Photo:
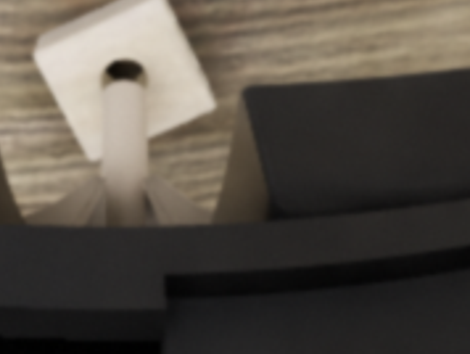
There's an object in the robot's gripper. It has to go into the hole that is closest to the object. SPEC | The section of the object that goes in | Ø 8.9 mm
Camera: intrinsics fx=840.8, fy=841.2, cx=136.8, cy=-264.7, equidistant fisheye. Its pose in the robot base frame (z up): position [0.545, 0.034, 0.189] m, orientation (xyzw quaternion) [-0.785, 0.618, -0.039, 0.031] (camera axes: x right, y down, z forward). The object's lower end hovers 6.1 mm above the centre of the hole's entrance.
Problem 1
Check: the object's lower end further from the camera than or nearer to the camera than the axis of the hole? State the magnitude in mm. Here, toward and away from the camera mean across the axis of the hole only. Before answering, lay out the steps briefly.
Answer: Leading end at (124, 92), hole at (124, 81)
Gap along the axis ≈ 6.1 mm
Pushed straight in, it lands at (124, 83)
Its miss has a component of 1.8 px further from the camera
Scale that way ≈ 4.38 px/mm
Offset = 1.8 / 4.38 = 0.4 mm
So: 0.4 mm further
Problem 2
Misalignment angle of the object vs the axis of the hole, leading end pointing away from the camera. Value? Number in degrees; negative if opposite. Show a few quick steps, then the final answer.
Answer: If it were straight, the object would be seen about 19° from end-on
It's seen about 52° from end-on
Its rear end leans 52 - 19 = 33° further from the camera, so its leading end points nearer to the camera
So: -33
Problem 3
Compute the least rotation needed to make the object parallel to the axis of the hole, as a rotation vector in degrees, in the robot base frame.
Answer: [-7, 32, 0]
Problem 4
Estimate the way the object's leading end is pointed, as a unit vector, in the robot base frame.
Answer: [0.53, 0.11, -0.84]
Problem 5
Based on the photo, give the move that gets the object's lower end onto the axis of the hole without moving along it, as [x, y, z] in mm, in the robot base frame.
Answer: [0.4, 0.0, 0.0]
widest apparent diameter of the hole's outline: 46 px
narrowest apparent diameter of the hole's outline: 42 px
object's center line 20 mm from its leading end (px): (124, 172)
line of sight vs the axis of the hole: 18 deg
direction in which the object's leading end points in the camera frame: [0.00, -0.46, 0.89]
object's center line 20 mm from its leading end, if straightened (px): (125, 126)
